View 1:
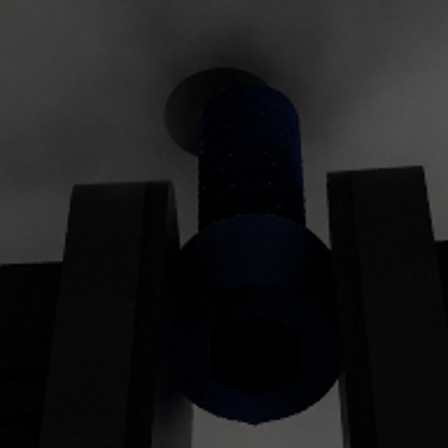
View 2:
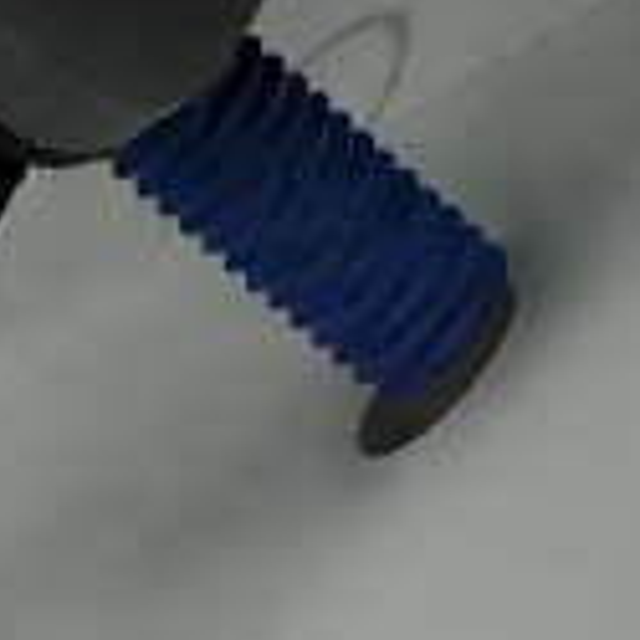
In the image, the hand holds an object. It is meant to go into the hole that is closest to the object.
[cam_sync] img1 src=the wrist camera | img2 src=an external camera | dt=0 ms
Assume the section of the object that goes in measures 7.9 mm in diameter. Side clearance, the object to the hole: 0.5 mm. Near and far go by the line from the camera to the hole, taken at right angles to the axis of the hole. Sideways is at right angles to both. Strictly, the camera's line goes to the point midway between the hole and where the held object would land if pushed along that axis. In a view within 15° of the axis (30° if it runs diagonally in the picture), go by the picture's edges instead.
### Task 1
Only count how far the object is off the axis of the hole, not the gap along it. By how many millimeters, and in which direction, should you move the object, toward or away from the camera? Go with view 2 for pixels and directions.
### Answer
2 mm away from the camera
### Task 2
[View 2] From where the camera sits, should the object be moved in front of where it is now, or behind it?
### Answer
behind
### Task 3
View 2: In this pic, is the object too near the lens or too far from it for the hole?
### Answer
Too near
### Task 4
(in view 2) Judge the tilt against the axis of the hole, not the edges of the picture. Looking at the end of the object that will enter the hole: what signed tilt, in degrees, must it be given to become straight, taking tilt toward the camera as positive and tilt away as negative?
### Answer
-2°
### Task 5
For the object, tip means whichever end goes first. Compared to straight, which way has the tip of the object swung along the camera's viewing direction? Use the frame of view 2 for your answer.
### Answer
Toward the camera
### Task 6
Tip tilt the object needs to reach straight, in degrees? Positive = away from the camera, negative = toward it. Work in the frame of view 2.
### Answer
+2°
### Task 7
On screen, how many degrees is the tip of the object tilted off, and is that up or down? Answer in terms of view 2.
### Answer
2°, down
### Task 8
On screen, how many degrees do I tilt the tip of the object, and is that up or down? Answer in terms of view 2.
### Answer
2°, up
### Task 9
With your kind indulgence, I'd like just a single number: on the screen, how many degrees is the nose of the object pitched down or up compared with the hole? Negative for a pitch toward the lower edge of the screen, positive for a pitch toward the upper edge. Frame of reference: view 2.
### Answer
-2°
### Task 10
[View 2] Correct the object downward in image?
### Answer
Yes
